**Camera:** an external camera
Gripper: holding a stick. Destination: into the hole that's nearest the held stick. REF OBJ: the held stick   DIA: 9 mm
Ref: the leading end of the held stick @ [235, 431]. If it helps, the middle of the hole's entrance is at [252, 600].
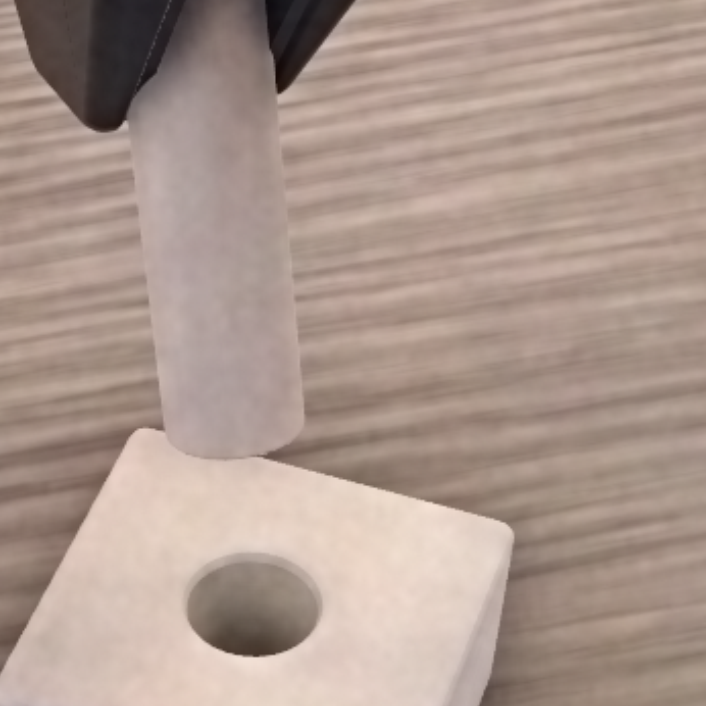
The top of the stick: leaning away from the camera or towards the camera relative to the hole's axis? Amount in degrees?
Away, 17°
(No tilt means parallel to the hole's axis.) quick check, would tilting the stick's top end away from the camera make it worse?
yes
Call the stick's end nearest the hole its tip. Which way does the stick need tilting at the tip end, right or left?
Left
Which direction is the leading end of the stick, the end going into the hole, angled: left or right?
right
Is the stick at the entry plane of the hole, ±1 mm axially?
No
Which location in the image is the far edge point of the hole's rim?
[254, 551]
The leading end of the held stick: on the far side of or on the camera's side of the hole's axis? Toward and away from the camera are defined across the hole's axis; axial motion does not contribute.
Camera's side
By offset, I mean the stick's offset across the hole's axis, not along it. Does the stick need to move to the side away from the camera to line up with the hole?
Yes
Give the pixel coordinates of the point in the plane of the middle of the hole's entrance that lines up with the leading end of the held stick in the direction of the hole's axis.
[229, 609]
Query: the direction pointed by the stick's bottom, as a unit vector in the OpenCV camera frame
[0.10, 0.89, 0.44]
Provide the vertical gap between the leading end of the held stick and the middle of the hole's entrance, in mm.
17.2 mm
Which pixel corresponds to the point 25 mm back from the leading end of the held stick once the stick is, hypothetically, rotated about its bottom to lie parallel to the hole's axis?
[245, 103]
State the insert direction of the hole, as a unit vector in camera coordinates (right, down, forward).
[0.00, 0.72, 0.70]
